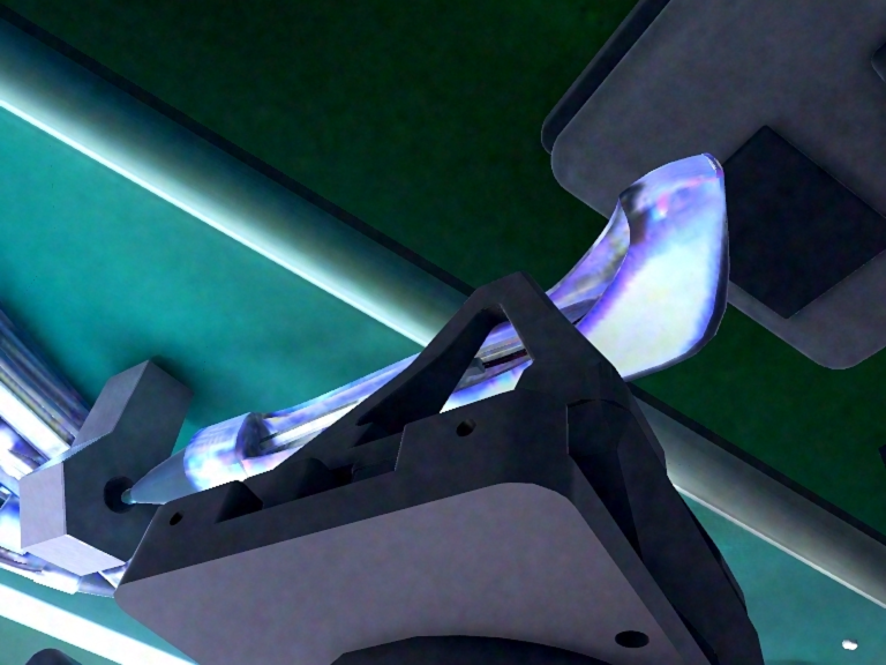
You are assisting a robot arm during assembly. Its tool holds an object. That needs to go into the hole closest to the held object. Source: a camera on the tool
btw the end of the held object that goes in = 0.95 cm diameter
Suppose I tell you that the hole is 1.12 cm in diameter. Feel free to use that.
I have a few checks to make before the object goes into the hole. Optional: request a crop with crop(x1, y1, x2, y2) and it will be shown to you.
crop(60, 420, 190, 550)
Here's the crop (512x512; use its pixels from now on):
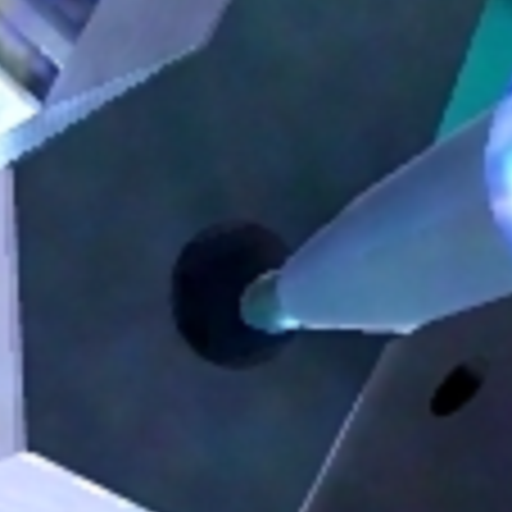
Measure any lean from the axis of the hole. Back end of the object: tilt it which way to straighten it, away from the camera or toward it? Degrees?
Toward the camera, 8.1°
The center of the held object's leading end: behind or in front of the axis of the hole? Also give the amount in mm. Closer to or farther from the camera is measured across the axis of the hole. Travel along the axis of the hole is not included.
0 mm
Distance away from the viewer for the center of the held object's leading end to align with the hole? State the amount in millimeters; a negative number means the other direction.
0
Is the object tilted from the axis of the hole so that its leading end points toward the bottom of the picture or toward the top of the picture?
down
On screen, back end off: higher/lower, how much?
Higher, 2.2°
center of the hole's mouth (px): [238, 294]
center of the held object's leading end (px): [253, 310]
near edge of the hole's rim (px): [172, 316]
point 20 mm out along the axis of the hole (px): [408, 236]
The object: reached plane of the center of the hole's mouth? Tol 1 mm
yes
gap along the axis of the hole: 1 mm
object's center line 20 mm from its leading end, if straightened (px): [424, 253]
